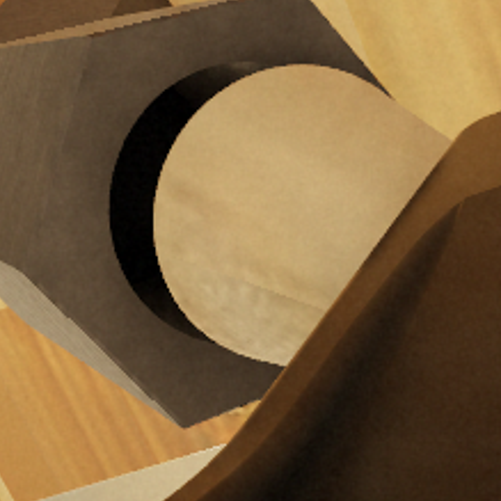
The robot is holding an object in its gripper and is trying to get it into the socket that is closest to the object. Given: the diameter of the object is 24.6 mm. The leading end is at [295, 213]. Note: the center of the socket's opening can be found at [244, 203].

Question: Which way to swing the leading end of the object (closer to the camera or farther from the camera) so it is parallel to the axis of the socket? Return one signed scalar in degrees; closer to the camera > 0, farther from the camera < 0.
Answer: 4
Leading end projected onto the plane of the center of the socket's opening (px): [247, 203]
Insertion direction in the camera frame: [-0.42, -0.02, 0.91]
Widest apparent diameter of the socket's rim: 283 px
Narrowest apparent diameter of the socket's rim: 256 px
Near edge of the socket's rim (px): [111, 177]

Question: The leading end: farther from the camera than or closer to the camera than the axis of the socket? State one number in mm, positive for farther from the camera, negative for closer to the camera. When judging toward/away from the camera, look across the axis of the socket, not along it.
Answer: 0.3
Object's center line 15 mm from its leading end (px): [369, 247]
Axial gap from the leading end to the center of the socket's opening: 9.8 mm
